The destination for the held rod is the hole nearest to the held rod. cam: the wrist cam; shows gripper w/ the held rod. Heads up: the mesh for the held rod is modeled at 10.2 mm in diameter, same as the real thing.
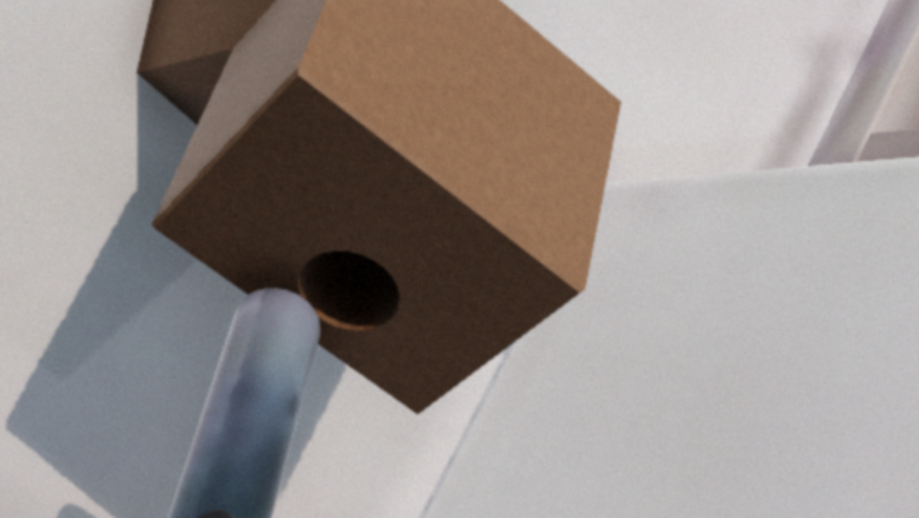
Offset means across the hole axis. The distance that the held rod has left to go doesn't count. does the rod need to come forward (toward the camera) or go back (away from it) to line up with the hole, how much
forward, 6 mm
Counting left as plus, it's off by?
7 mm
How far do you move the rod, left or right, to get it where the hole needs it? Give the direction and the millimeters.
7 mm right
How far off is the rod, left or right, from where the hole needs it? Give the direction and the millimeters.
7 mm left
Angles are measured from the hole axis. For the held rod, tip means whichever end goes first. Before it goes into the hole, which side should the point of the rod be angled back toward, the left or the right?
It should be angled back toward the right.
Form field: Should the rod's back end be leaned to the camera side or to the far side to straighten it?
The back end should be leaned 6° to the far side.
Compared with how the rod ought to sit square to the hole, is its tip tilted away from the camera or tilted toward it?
Away from the camera
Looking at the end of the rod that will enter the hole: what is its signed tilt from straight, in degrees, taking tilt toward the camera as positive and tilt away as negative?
-6°
